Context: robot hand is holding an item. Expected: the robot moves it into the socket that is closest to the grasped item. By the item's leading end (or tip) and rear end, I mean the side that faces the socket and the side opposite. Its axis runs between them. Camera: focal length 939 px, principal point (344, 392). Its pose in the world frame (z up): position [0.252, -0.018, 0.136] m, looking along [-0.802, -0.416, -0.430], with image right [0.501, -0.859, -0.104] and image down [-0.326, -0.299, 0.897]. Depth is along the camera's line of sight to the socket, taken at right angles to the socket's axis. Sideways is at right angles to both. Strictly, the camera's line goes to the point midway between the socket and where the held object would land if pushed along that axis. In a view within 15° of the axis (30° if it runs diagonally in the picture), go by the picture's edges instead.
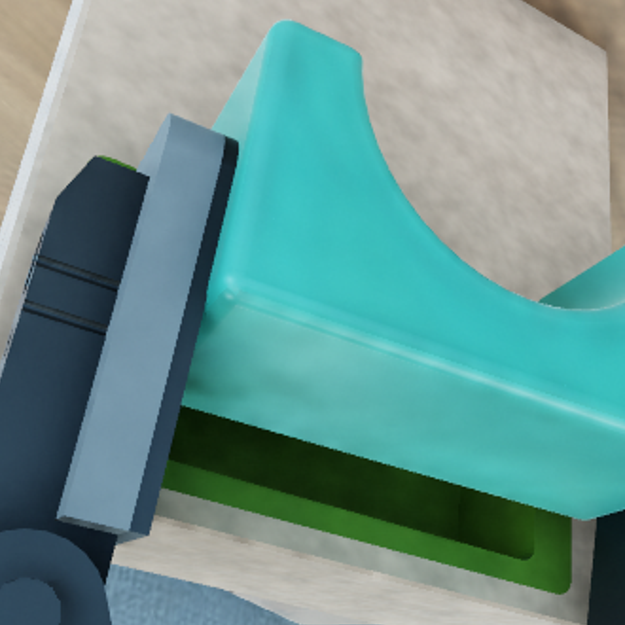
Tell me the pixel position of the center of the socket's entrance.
(345, 388)
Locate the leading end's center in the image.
(394, 353)
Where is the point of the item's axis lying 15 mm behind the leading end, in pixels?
(460, 307)
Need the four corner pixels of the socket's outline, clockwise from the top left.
(137, 192), (537, 355), (534, 563), (78, 434)
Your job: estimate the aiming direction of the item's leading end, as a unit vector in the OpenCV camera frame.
[-0.44, 0.30, 0.85]
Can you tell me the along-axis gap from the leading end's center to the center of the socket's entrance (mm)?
6
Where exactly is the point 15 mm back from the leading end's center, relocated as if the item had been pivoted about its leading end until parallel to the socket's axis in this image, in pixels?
(468, 305)
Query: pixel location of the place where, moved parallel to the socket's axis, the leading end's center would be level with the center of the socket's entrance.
(369, 370)
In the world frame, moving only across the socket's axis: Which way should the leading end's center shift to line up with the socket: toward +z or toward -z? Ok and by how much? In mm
4 mm +z
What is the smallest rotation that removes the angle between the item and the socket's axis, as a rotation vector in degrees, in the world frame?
[0, 3, -4]
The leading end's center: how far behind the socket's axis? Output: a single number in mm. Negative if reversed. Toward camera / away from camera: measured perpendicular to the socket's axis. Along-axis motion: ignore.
+5
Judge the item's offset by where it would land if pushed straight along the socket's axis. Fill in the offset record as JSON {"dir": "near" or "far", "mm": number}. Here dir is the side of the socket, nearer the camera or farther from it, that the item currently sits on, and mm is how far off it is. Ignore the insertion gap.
{"dir": "far", "mm": 5}
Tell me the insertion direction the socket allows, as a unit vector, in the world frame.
[-1.00, 0.00, 0.00]
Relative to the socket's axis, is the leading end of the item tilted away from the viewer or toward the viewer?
Away
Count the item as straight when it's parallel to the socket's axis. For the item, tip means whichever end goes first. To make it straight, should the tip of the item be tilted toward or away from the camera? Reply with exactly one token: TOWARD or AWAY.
TOWARD
